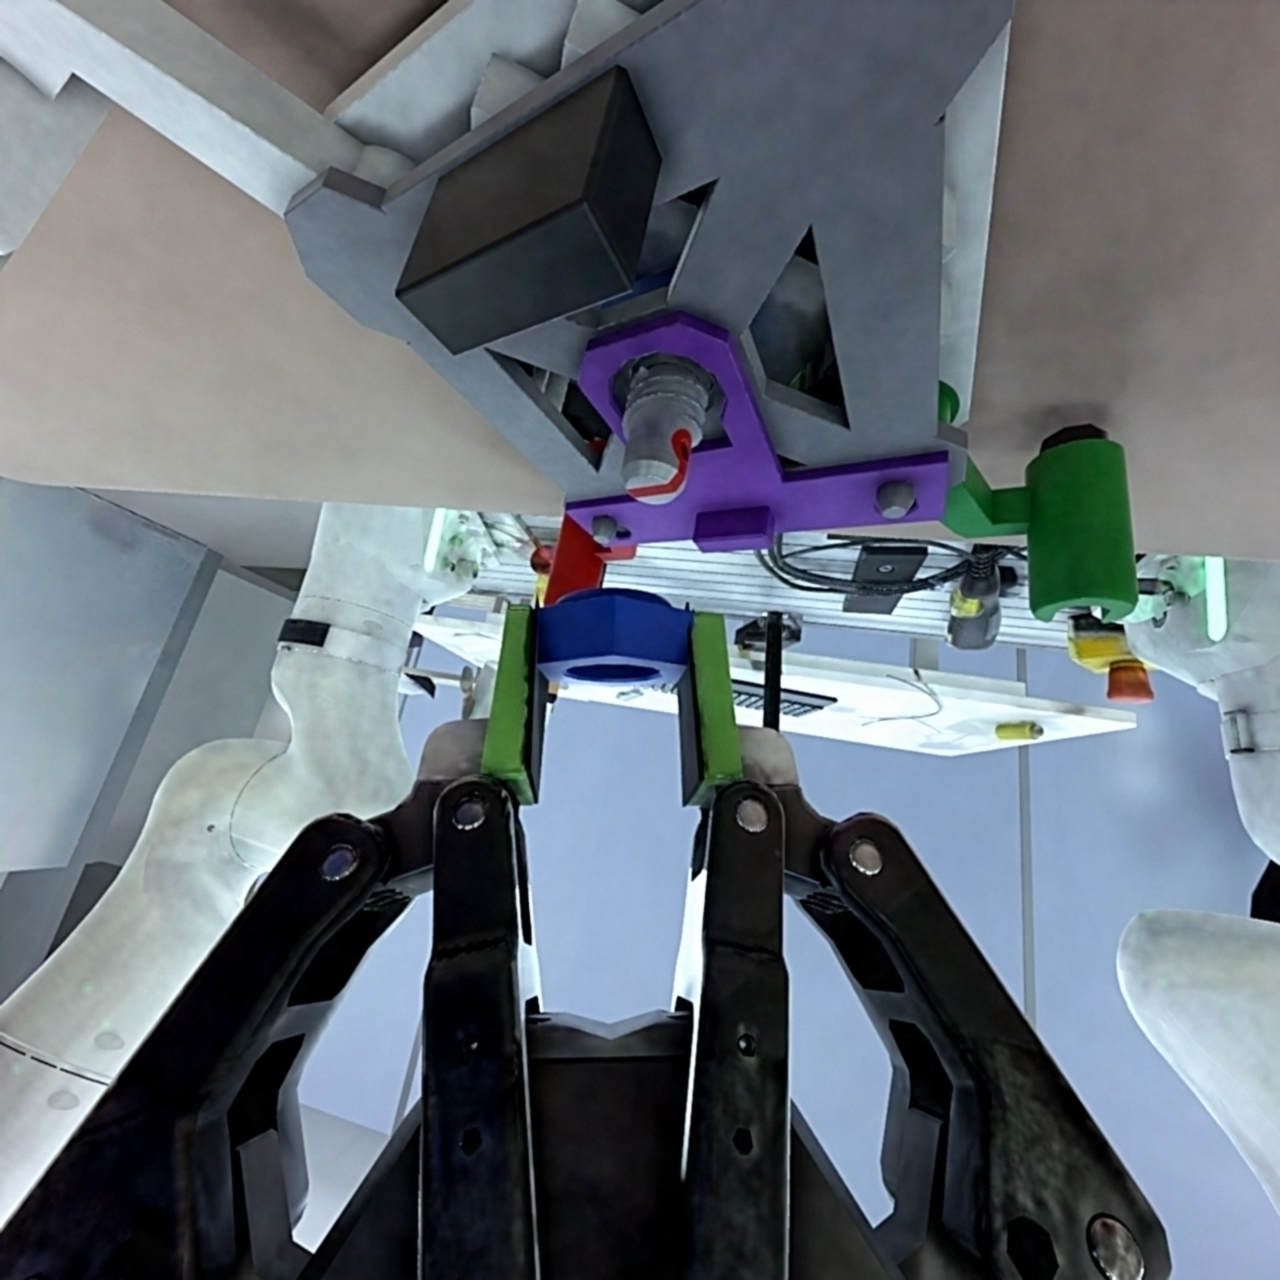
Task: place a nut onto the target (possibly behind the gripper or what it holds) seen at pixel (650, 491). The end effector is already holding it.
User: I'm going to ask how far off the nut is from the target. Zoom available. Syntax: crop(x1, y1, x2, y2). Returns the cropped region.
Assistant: crop(410, 420, 770, 780)
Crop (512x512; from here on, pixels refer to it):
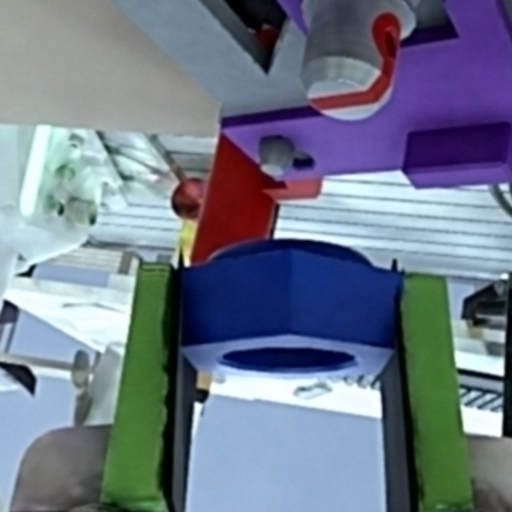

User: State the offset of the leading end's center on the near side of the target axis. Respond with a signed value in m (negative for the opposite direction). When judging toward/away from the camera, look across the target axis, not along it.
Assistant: -0.003

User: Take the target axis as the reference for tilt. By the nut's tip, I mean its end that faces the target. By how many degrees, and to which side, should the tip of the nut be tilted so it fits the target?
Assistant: 10° to the right

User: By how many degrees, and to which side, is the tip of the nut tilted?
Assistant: 10° to the left

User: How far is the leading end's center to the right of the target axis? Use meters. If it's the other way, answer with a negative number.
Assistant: -0.003

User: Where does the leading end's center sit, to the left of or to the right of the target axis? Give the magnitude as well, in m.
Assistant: left, 0.003 m

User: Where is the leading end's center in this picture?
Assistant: (290, 264)

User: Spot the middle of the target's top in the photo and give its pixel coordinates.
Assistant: (341, 101)

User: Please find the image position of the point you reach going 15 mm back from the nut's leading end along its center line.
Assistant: (288, 355)

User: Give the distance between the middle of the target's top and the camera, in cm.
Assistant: 12.8 cm

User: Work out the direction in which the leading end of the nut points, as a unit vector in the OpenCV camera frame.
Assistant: [0.00, -0.97, 0.25]

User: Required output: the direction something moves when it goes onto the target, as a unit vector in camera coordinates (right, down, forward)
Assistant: [0.17, -0.95, 0.26]

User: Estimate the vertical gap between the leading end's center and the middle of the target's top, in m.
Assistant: 0.029 m

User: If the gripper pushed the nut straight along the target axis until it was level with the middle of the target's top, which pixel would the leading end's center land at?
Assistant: (321, 106)

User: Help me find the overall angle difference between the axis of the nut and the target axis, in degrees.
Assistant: 10°

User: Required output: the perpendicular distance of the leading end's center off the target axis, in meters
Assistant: 0.004 m
